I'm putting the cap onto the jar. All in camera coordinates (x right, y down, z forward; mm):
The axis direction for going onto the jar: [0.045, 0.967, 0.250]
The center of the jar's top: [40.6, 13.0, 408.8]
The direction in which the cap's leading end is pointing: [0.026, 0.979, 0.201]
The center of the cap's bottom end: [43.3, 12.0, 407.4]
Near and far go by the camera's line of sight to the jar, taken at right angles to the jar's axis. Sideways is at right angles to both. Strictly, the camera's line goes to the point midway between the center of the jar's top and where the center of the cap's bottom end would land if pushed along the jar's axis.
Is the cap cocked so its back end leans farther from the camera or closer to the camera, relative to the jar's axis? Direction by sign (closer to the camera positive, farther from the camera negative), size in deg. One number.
-3

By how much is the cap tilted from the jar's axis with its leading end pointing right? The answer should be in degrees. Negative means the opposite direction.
-1

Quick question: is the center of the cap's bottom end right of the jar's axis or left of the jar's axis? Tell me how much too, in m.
Right, 0.0029 m

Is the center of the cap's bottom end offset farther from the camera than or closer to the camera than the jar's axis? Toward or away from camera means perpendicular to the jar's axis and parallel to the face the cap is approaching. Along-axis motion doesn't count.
Closer
